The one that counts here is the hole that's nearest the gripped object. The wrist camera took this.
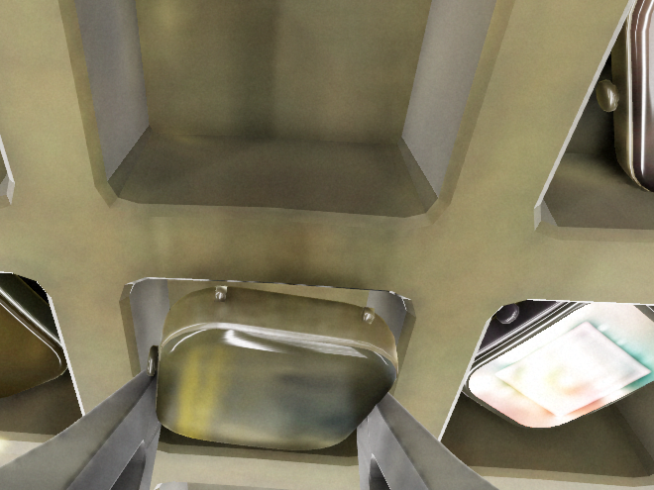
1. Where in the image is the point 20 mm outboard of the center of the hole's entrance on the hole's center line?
(257, 462)

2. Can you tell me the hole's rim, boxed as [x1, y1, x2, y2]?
[115, 275, 423, 467]

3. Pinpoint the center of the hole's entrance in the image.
(261, 385)

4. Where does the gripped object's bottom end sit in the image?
(266, 348)

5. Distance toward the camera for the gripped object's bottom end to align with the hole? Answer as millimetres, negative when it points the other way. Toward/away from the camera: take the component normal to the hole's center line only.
-21.9

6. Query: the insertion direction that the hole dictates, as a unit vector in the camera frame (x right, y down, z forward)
[0.06, -0.63, 0.78]

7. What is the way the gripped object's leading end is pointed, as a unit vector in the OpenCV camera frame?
[0.06, -0.79, 0.61]

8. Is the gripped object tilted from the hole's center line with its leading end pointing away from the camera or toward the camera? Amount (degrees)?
Toward, 13°

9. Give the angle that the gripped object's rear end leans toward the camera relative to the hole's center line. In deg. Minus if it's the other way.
-13

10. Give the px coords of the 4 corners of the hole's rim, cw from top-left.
(115, 275), (423, 292), (369, 467), (146, 452)

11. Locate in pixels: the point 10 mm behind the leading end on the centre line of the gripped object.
(264, 395)

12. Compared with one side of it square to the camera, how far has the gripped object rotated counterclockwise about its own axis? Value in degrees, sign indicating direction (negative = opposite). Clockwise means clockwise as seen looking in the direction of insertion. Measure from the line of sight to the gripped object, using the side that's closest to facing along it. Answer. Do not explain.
-10
